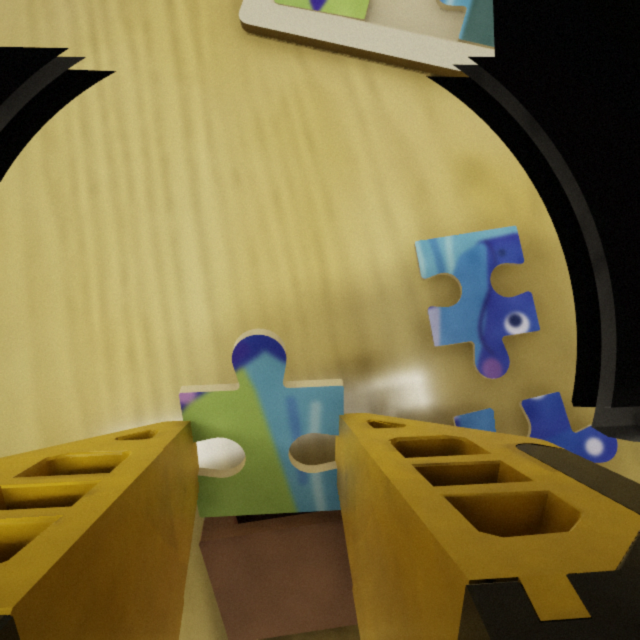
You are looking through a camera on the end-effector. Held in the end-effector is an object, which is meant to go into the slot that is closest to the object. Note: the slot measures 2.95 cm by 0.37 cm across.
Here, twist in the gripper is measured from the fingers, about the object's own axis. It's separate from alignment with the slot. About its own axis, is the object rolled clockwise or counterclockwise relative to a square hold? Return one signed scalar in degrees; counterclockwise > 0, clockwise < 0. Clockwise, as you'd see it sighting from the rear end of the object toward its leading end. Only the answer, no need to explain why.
-1.6

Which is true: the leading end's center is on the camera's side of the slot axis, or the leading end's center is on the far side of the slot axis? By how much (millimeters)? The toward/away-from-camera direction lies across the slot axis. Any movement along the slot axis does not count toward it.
4.0 mm to the camera's side

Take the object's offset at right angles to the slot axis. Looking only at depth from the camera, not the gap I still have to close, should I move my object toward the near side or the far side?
Toward the far side.

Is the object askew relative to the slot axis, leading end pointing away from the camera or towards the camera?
Away

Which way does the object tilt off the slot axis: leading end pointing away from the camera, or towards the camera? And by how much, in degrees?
5.8° away

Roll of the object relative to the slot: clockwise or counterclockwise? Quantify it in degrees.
0.5° clockwise

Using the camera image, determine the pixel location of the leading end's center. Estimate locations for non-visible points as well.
[271, 509]

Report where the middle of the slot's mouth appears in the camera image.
[304, 507]

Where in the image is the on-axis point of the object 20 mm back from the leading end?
[265, 428]

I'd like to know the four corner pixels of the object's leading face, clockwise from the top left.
[201, 509], [342, 501], [343, 509], [199, 517]

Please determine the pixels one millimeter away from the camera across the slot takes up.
3.4

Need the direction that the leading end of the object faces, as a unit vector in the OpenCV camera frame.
[0.02, 0.88, 0.47]

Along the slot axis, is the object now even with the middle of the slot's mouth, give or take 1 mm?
No

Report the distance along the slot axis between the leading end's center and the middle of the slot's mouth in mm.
5.0 mm

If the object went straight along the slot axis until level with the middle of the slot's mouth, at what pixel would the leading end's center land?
[276, 528]

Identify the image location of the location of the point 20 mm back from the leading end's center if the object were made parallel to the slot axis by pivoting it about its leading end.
[252, 424]
